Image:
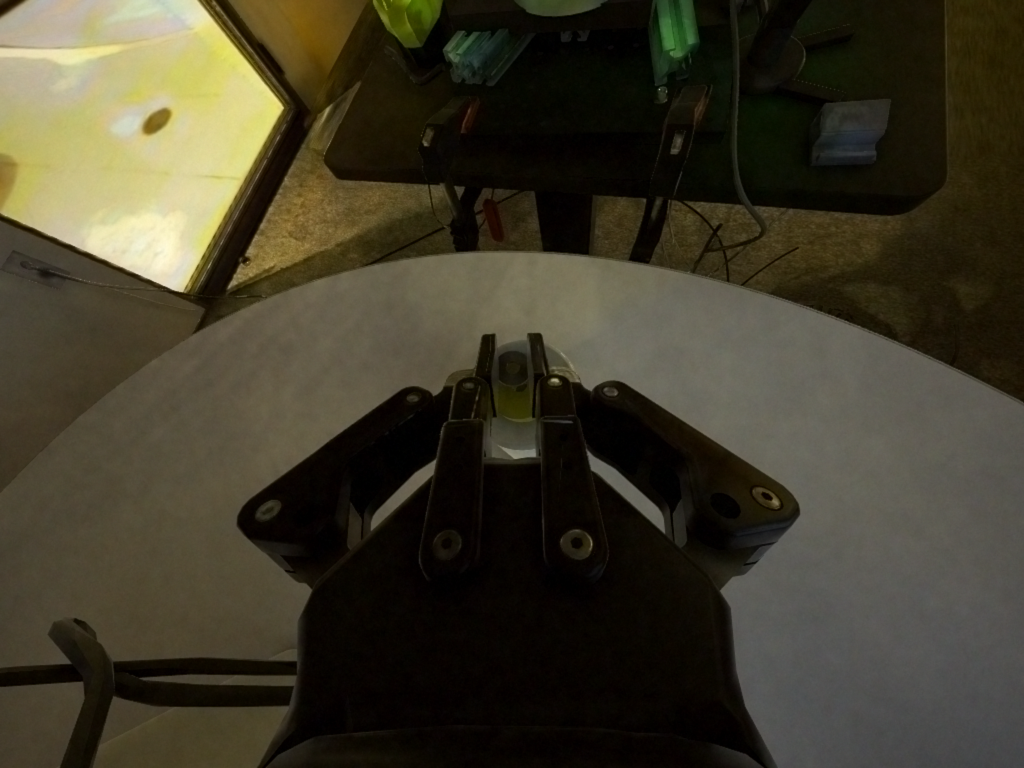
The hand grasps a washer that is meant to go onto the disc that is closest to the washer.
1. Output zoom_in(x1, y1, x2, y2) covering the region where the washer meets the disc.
zoom_in(430, 250, 600, 420)
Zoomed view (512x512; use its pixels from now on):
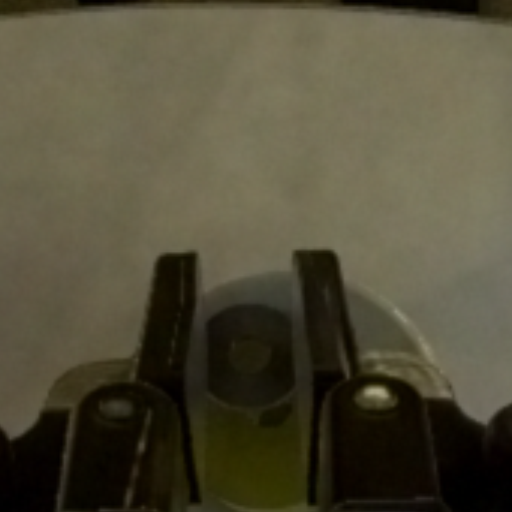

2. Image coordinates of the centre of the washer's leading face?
[249, 359]

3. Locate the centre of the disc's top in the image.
[269, 405]

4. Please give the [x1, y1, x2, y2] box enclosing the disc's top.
[168, 307, 374, 509]

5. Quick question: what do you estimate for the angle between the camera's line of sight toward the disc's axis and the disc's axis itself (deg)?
18°

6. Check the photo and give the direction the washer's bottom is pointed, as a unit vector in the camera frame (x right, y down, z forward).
[0.02, 0.34, 0.94]

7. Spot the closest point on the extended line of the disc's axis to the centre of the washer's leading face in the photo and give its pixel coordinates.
[261, 394]

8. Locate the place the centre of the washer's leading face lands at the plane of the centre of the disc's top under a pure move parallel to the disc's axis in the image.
[257, 371]

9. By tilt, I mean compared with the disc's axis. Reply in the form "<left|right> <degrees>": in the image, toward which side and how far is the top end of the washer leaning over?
right 10

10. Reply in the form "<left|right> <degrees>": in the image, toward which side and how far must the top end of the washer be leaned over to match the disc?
left 10

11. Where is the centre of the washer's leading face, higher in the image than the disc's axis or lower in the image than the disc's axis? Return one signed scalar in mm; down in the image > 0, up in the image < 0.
-6.3
